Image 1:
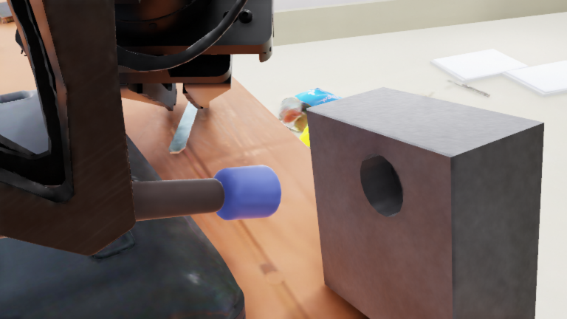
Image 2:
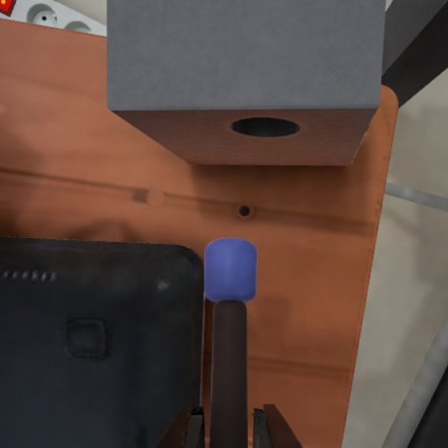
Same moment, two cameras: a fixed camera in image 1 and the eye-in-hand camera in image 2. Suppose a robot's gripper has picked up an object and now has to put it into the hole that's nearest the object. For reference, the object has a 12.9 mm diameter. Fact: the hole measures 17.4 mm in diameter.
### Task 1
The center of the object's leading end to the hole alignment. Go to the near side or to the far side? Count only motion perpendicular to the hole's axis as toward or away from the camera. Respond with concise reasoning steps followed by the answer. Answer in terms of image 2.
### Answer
Image 2: leading end at (231, 242), hole at (265, 128)
Image 1: leading end at (271, 190), hole at (380, 185)
Let g be the gap along the axis, d the offset away from image 2's camera, and s the offset to the right in image 2
s ≈ -7.5 mm
In image 2 it looks 26.7 mm out along the axis: 0.97 g + 0.26 d + 0.01 s = 26.7
In image 1 it looks -8.2 mm across the axis (down is positive): 0.78 d + 0.62 s = -8.2
Solving: g = 28.8 mm, d = -4.6 mm
Answer: far side
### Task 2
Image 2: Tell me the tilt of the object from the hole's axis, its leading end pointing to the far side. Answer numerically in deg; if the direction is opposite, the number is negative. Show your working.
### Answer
If it were straight, the object would be seen about 90° from end-on
It's seen about 74° from end-on
Its back end leans 90 - 74 = 16° to the near side, so its leading end points to the far side
Answer: 16
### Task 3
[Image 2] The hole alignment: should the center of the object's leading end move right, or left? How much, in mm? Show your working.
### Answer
Leading end at (231, 242), hole at (265, 128)
Gap along the axis ≈ 28.9 mm
Pushed straight in, it lands at (234, 121)
Its miss has a component of 30.5 px left
Scale that way ≈ 4.07 px/mm
Offset = 30.5 / 4.07 = 7.5 mm
Answer: right, 7.5 mm
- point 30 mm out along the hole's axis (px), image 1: (283, 221)
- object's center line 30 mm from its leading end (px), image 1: (157, 199)
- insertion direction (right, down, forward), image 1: [0.86, -0.27, 0.44]
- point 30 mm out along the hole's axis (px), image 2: (260, 247)
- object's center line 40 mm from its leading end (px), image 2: (229, 410)
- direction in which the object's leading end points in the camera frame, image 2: [0.00, -0.98, 0.18]
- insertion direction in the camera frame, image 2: [0.04, -0.99, -0.10]
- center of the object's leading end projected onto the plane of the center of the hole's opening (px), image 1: (363, 159)
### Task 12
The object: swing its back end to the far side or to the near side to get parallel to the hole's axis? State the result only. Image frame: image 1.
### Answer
far side
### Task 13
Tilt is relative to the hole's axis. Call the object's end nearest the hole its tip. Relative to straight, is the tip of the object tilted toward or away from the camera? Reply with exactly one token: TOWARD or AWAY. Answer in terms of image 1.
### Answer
AWAY
